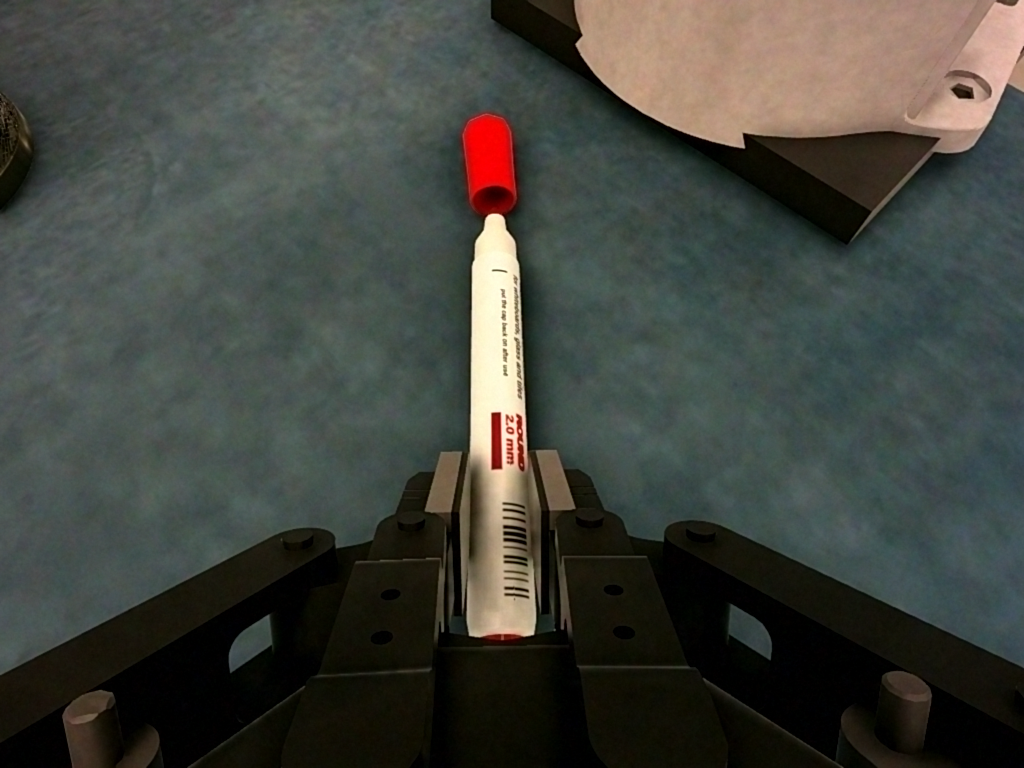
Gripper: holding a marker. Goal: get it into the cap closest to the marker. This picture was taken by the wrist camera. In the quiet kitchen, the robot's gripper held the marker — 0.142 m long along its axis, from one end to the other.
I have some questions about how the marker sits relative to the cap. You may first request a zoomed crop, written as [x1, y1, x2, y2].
[430, 180, 570, 320]
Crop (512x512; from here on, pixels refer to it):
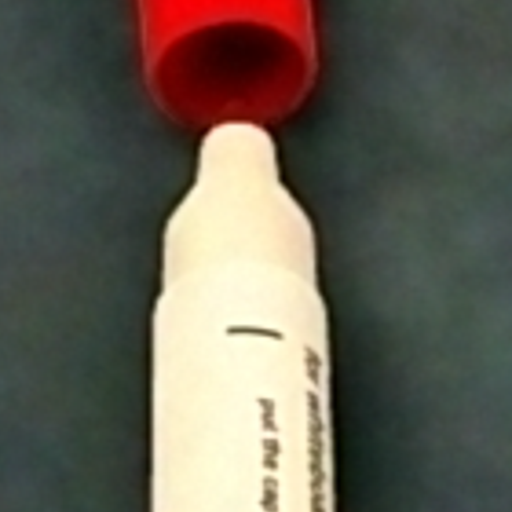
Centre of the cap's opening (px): (232, 76)
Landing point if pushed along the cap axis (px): (233, 74)
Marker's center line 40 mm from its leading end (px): (242, 446)
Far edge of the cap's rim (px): (236, 126)
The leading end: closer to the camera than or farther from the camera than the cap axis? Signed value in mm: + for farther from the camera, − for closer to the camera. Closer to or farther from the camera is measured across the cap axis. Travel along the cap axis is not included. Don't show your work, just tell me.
0
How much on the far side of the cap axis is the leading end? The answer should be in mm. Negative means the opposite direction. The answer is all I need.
0
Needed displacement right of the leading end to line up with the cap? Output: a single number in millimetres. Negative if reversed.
0
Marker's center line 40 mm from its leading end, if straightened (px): (272, 471)
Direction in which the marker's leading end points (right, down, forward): [-0.03, -0.84, 0.54]
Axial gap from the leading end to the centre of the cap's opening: 4 mm
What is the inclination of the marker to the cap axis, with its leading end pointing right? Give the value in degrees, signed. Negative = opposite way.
+3
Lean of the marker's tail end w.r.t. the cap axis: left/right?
Left
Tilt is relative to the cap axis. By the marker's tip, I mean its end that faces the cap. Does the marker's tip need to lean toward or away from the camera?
It needs to lean toward the camera.
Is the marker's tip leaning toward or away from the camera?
It's leaning away from the camera.
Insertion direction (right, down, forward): [-0.09, -0.89, 0.46]
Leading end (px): (236, 104)
